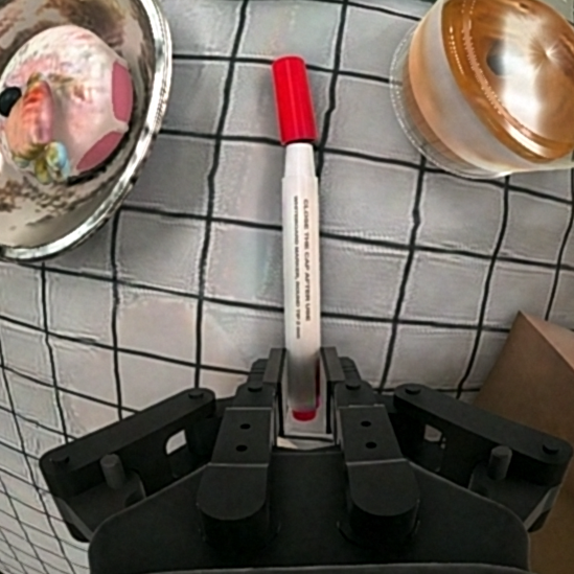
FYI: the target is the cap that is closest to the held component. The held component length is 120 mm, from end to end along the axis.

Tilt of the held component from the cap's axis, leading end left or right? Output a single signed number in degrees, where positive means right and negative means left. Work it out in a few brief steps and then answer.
Leading end at [299, 146]
50 mm back along its center line: [301, 264]
If it were straight, that would be at [315, 261]
The difference has a component of 14.5 px left
At about 2.36 px/mm, that's 14.5 / 2.36 = 6.1 mm
Its rear end leans asin(6.1 / 50) = 7° that way, so its leading end points right
Answer: 7
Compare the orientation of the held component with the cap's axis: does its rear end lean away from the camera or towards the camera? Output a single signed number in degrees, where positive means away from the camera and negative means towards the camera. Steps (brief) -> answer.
If it were straight, the held component would be seen about 82° from end-on
It's seen about 75° from end-on
Its rear end leans 82 - 75 = 7° towards the camera, so its leading end points away from the camera
Answer: -7
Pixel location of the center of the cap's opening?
[299, 141]
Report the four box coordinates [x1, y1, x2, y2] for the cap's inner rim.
[284, 138, 315, 144]
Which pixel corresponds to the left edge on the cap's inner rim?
[284, 144]
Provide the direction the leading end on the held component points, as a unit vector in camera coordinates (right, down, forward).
[-0.02, -1.00, -0.04]
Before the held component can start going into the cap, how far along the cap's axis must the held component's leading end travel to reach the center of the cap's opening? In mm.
2.1 mm
